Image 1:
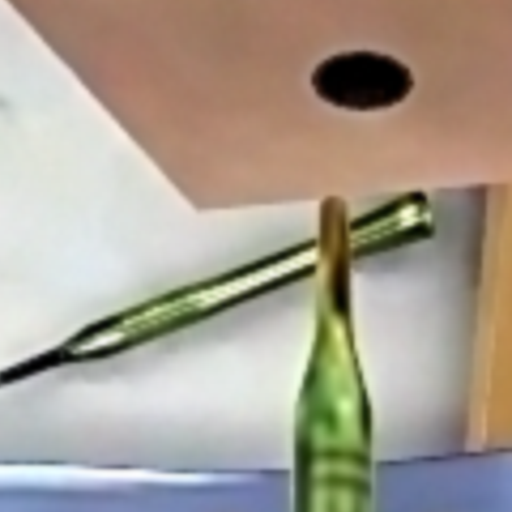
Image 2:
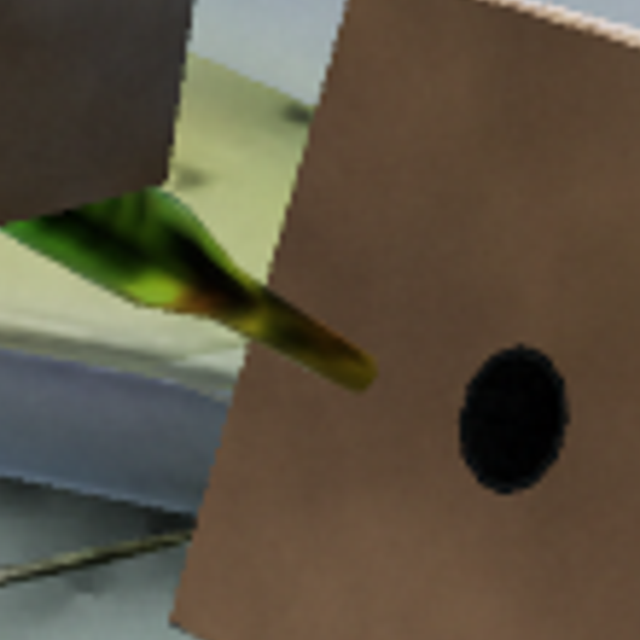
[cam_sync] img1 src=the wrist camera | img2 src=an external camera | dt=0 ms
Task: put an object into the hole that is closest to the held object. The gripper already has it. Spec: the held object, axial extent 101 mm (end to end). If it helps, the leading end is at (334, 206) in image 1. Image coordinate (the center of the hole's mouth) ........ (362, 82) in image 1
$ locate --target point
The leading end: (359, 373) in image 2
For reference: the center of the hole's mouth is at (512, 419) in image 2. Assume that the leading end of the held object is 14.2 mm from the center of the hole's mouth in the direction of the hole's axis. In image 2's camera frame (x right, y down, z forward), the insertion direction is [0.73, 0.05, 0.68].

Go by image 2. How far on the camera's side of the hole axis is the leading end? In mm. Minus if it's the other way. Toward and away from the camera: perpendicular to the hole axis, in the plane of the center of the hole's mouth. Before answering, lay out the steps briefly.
Image 2: leading end at (359, 373), hole at (512, 419)
Image 1: leading end at (334, 206), hole at (362, 82)
Let g be the gap along the axis, d the offset away from image 2's camera, and s the offset downward in image 2
s ≈ -1.4 mm
In image 2 it looks 11.6 mm out along the axis: 0.69 g + 0.72 d = 11.6
In image 1 it looks -2.8 mm across the axis (right is positive): -0.92 d + 0.39 s = -2.8
Solving: g = 14.3 mm, d = 2.4 mm
So: -2.4
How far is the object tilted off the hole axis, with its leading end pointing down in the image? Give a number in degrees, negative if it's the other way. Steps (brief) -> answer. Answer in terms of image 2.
Leading end at (359, 373)
20 mm back along its center line: (195, 277)
If it were straight, that would be at (155, 336)
The difference has a component of 64.9 px up in the image
At about 14.56 px/mm, that's 64.9 / 14.56 = 4.5 mm
Its back end leans asin(4.5 / 20) = 13° that way, so its leading end points down in the image
So: 13
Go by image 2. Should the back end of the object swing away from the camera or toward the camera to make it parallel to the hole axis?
away
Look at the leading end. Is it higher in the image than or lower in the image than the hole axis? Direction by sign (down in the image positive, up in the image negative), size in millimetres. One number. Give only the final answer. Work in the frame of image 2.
-1.4
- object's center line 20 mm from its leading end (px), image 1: (333, 369)
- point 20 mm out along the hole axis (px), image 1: (358, 260)
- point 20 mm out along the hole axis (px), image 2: (321, 385)
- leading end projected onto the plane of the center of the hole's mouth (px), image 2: (493, 397)
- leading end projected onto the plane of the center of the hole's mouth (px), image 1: (336, 80)
